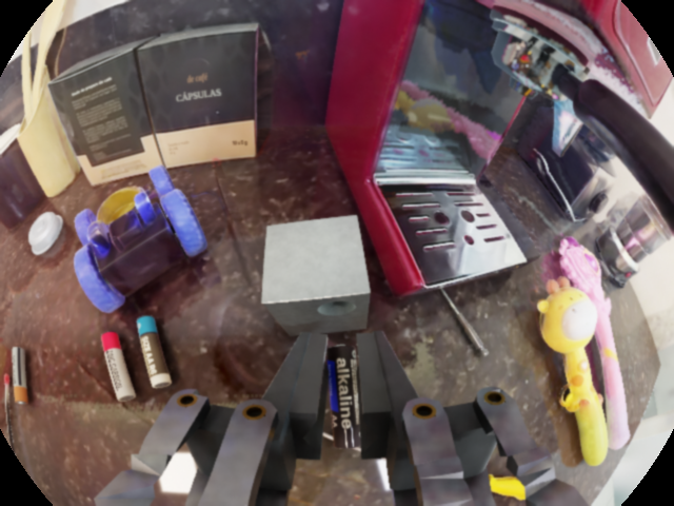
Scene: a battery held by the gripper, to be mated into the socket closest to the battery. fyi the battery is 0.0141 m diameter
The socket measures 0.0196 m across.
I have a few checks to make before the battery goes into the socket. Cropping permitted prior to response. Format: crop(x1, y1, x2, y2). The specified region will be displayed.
crop(250, 270, 460, 480)
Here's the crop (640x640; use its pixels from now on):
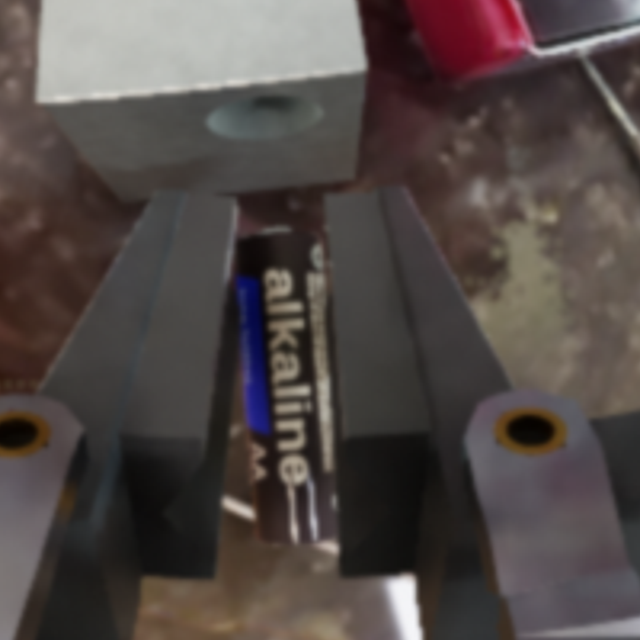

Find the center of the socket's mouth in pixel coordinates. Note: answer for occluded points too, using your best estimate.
(264, 119)

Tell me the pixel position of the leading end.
(276, 229)

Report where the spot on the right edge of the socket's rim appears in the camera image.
(321, 113)

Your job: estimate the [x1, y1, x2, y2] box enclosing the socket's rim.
[206, 96, 321, 139]

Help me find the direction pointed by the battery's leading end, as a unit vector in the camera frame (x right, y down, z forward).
[-0.08, -0.87, 0.49]

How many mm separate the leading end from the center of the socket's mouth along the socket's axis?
19.6 mm

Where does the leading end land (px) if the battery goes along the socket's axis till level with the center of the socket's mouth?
(265, 118)

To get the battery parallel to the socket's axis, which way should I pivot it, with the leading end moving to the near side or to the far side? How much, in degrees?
Far side, 4°

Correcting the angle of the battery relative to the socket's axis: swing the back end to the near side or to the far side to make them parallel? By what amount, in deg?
Near side, 4°

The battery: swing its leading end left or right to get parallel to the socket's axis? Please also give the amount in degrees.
Left, 1°

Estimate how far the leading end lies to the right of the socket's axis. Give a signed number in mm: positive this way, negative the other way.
0.2
